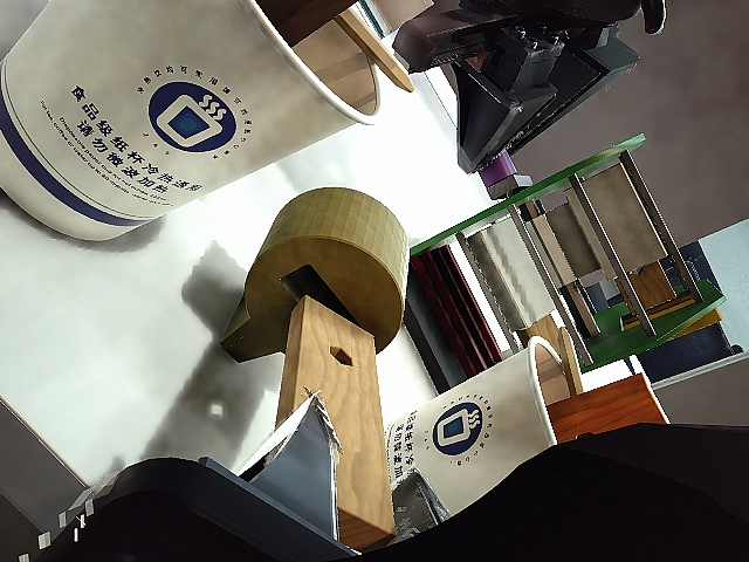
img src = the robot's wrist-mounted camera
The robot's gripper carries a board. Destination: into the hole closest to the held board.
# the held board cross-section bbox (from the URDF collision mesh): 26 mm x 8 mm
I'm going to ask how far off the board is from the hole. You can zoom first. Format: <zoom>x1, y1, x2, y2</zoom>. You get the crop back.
<zoom>130, 180, 470, 520</zoom>
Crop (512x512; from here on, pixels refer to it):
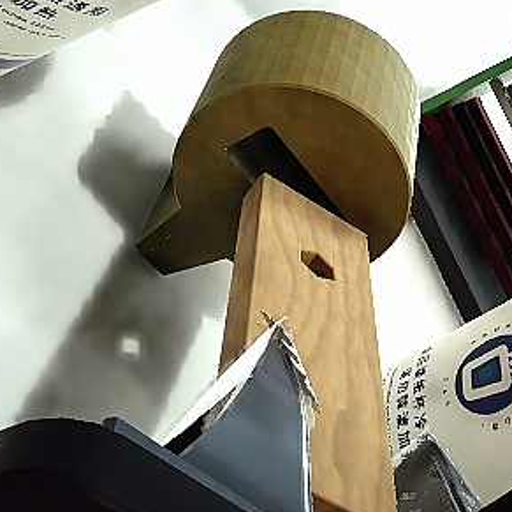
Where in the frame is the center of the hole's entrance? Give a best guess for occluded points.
x=290, y=190
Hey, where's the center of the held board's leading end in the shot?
x=305, y=217
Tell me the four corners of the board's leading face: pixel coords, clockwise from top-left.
x=263, y=170, x=368, y=234, x=345, y=261, x=241, y=199
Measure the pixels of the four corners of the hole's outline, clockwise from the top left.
x=222, y=150, x=269, y=124, x=355, y=229, x=309, y=251
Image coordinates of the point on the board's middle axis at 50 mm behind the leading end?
x=304, y=368
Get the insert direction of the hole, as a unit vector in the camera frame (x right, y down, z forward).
[0.10, -0.55, 0.83]
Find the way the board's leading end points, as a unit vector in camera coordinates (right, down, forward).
[-0.06, -0.41, 0.91]
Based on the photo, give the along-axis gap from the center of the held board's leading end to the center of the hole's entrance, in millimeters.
1.5 mm
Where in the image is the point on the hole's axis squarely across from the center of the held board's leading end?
x=289, y=195
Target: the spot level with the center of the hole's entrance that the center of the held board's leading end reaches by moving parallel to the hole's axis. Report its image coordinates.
x=306, y=212
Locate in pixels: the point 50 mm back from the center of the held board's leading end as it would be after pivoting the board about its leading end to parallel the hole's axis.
x=258, y=407
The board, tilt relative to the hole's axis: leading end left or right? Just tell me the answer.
Left
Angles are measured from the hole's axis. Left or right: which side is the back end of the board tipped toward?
Right
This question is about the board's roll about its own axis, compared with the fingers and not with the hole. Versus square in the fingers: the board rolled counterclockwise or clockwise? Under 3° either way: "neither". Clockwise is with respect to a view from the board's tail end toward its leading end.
Counterclockwise
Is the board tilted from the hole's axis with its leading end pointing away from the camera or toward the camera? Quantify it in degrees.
Away, 12°
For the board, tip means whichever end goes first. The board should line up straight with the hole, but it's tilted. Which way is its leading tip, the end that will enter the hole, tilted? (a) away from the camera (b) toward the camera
a
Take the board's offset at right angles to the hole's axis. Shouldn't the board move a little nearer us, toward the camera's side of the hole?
Yes
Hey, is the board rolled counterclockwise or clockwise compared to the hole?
Counterclockwise
